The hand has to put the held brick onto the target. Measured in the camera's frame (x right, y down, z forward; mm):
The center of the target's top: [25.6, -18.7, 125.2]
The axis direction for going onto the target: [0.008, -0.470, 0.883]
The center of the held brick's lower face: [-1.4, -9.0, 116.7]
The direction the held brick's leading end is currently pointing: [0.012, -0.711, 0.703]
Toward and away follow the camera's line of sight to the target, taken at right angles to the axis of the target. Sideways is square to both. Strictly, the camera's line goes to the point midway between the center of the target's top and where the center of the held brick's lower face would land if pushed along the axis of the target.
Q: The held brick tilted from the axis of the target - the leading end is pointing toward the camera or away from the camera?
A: toward

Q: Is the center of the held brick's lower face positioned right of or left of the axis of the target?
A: left

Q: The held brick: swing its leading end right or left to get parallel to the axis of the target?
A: left
